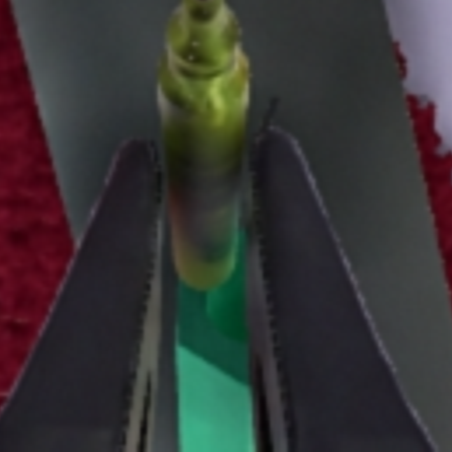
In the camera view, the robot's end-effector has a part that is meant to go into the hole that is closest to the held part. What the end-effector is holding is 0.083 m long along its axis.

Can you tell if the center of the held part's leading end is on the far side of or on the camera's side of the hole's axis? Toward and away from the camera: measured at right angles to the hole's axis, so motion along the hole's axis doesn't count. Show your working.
Leading end at (204, 257), hole at (246, 302)
Gap along the axis ≈ 6.2 mm
Pushed straight in, it lands at (205, 286)
Its miss has a component of 14.9 px away from the camera
Scale that way ≈ 7.61 px/mm
Offset = 14.9 / 7.61 = 2.0 mm
Answer: Far side

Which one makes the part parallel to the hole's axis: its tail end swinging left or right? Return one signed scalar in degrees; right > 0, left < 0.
-1

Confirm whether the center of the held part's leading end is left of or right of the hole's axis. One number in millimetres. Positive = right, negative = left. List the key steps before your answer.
Leading end at (204, 257), hole at (246, 302)
Gap along the axis ≈ 6.2 mm
Pushed straight in, it lands at (205, 286)
Its miss has a component of 41.0 px left
Scale that way ≈ 7.52 px/mm
Offset = 41.0 / 7.52 = 5.5 mm
Answer: -5.5

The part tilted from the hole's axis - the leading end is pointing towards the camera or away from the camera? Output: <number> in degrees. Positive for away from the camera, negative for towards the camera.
+14
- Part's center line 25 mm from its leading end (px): (204, 173)
